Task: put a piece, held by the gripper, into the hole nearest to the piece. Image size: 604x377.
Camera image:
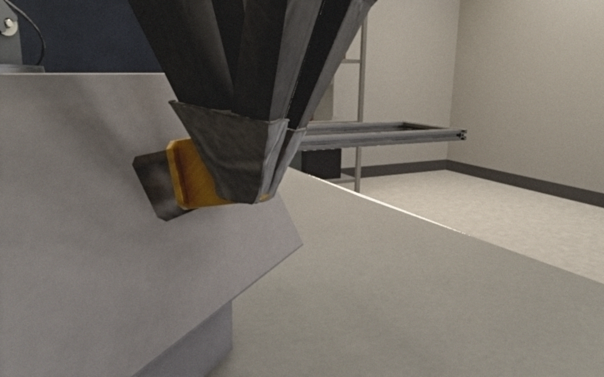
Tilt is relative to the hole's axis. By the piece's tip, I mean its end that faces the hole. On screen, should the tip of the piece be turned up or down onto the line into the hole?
down

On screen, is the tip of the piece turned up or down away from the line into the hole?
up

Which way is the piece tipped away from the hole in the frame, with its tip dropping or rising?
rising
